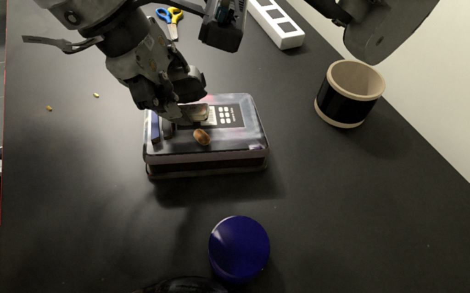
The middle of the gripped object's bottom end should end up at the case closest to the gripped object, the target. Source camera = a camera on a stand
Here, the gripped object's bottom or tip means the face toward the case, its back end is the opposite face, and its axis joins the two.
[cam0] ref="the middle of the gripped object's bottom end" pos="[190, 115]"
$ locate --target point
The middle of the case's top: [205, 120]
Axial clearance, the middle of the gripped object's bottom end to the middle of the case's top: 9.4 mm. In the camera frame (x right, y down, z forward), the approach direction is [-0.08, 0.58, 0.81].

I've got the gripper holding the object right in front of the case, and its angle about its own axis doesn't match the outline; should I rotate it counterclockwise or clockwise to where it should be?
Rotate it 13° counterclockwise.
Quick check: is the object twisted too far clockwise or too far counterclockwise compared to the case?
clockwise
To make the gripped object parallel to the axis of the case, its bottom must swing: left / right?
Left
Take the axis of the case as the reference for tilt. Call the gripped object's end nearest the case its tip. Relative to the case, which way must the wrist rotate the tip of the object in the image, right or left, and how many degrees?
Left, 14 degrees
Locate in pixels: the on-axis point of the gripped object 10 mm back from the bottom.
[187, 110]
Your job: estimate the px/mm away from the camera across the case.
0.5
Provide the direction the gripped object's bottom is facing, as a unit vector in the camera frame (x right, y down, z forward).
[0.17, 0.64, 0.75]
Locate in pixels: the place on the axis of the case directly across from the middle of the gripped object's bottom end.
[205, 116]
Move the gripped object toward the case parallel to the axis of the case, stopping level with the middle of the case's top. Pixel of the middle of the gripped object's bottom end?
[190, 120]
